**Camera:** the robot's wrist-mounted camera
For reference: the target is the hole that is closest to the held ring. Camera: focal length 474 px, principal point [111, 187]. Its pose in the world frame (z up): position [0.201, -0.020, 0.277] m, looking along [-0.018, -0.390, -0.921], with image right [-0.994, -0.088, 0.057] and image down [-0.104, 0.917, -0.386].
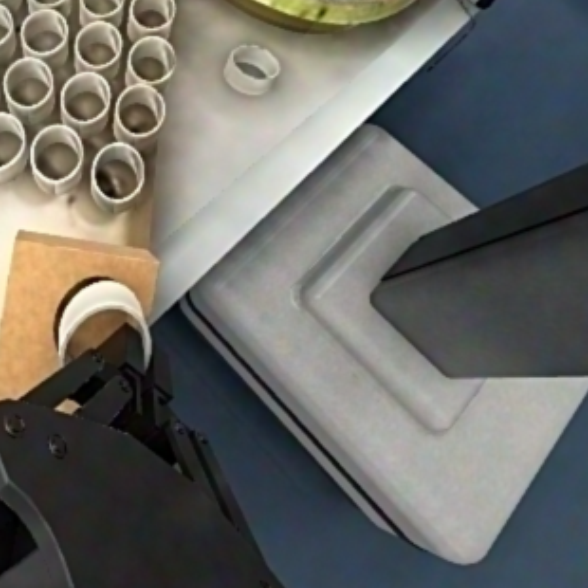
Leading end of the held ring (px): [100, 327]
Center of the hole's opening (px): [93, 323]
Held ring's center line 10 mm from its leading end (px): [103, 343]
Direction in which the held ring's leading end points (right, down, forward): [-0.10, -0.20, 0.97]
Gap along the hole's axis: 12.4 mm
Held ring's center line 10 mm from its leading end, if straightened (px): [104, 338]

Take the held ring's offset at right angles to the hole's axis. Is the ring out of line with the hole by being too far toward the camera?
Yes

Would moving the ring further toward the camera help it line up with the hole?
No

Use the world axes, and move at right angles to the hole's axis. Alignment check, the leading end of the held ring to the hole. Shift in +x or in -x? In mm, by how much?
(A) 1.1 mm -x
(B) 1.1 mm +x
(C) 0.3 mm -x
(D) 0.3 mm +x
B

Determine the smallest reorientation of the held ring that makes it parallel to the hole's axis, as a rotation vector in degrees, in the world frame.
[8, 0, 1]

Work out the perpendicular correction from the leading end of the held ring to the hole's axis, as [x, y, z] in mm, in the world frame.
[1.1, 2.6, -1.1]

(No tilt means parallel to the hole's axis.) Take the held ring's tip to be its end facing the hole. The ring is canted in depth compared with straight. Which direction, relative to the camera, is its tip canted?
Toward the camera

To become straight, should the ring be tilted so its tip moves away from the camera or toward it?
It should be tilted so its tip moves away from the camera.

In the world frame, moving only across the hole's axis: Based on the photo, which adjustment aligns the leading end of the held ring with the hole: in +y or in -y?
+y
